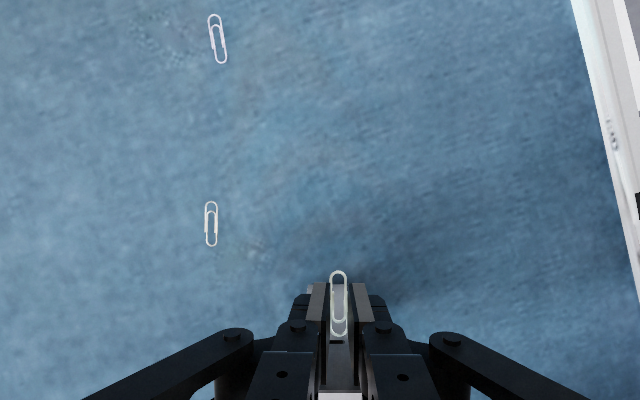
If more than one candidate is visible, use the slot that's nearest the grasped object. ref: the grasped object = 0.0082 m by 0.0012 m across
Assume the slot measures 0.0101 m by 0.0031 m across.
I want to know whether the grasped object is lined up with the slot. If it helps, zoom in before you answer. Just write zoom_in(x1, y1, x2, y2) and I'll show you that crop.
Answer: zoom_in(290, 250, 400, 360)
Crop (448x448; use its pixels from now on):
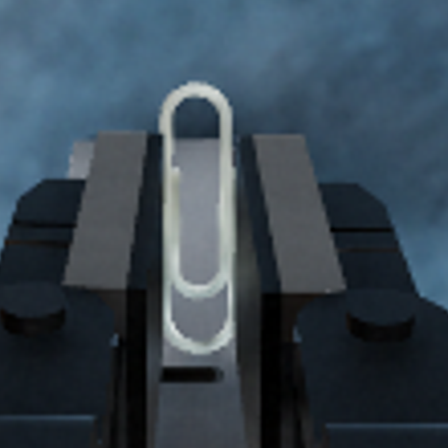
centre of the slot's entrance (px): (167, 374)
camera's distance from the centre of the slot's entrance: 16.8 cm
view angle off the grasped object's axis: 63 deg
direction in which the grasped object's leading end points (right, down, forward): [0.00, 0.99, 0.11]
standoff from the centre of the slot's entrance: 2.4 mm
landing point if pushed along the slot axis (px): (199, 374)
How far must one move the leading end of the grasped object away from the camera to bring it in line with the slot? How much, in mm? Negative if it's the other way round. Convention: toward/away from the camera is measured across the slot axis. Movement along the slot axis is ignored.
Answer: -0.1
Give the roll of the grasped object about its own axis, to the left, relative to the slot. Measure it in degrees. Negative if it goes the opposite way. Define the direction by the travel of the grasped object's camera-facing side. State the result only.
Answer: -4
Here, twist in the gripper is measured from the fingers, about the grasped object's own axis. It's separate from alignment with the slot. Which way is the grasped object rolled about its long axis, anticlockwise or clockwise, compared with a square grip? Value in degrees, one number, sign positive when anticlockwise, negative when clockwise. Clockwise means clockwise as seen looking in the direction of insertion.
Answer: 6
